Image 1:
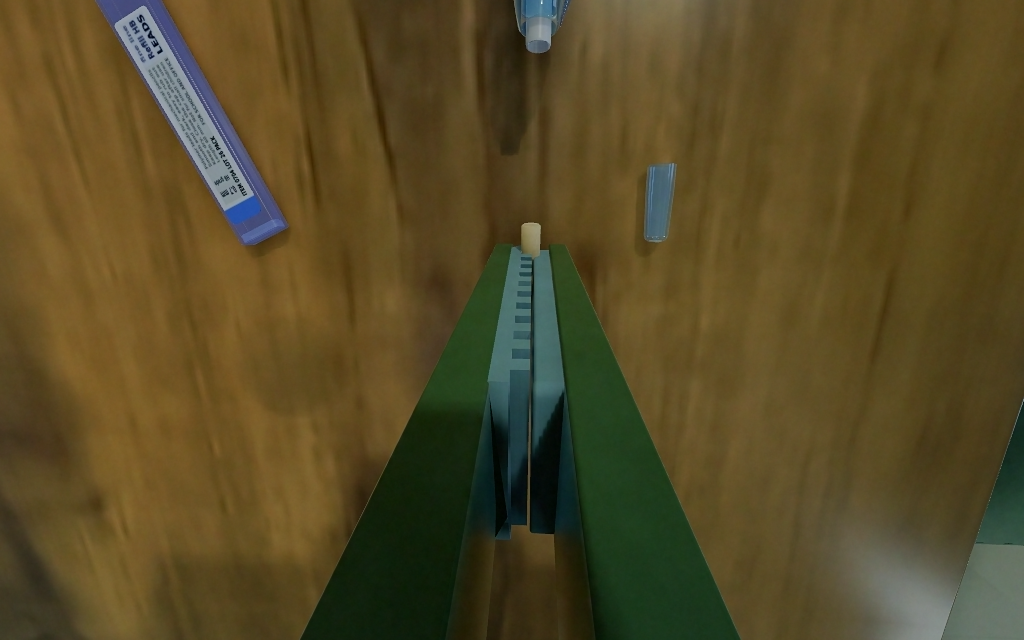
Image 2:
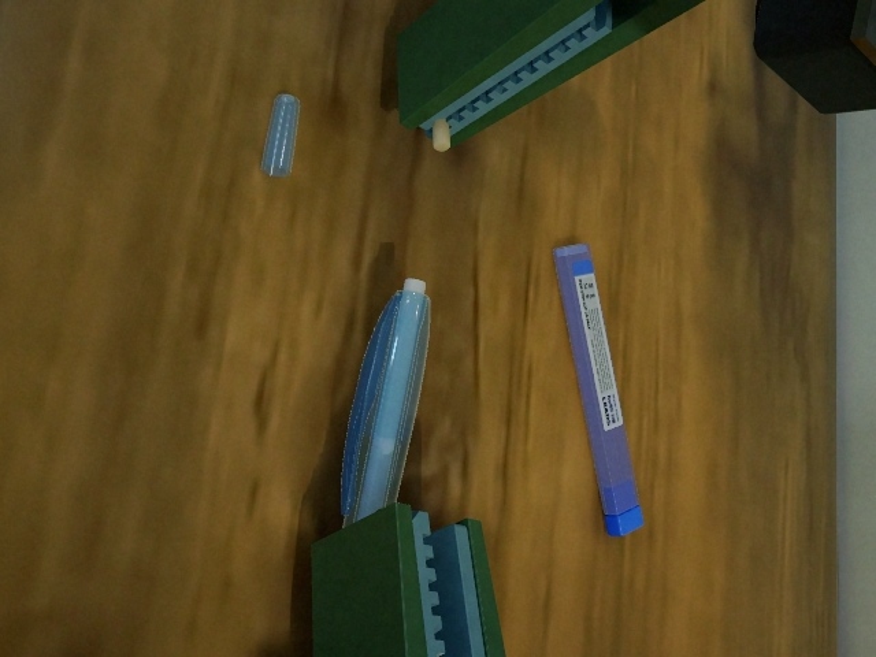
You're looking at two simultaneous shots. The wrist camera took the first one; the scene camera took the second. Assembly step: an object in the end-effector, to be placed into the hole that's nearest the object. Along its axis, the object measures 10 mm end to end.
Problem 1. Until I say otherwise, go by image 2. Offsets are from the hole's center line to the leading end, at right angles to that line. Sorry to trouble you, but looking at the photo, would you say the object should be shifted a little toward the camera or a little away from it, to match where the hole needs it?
toward

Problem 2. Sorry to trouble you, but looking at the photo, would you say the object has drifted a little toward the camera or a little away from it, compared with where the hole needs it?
away

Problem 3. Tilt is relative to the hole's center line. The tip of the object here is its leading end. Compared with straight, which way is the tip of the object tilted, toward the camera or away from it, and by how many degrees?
Toward the camera, 15°

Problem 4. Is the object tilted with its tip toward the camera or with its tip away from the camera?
It's tilted 15° with its tip toward the camera.

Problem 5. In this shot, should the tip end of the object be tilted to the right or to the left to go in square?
It should be tilted to the left.

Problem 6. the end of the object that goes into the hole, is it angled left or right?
right
